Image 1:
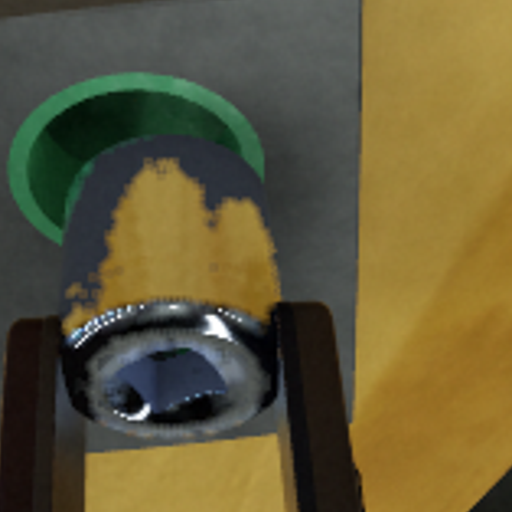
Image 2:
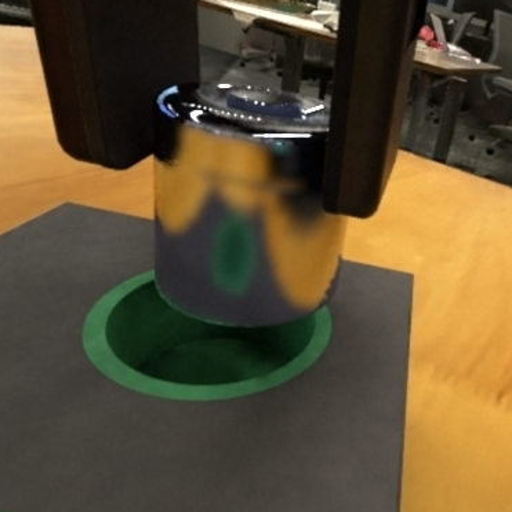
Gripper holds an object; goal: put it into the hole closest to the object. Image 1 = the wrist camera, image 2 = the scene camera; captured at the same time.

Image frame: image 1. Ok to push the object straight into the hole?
Not yet. Shift the object 4.1 mm left and 1.5 mm farther from the camera. Then slide it straight in.
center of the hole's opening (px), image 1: [136, 176]
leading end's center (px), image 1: [167, 209]
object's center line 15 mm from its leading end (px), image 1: [169, 296]
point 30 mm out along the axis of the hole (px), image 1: [140, 351]
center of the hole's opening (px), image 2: [219, 316]
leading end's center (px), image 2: [252, 277]
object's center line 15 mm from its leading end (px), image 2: [259, 190]
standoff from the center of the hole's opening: 8.1 mm
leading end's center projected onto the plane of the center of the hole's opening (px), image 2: [248, 318]
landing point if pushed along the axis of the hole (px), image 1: [165, 167]
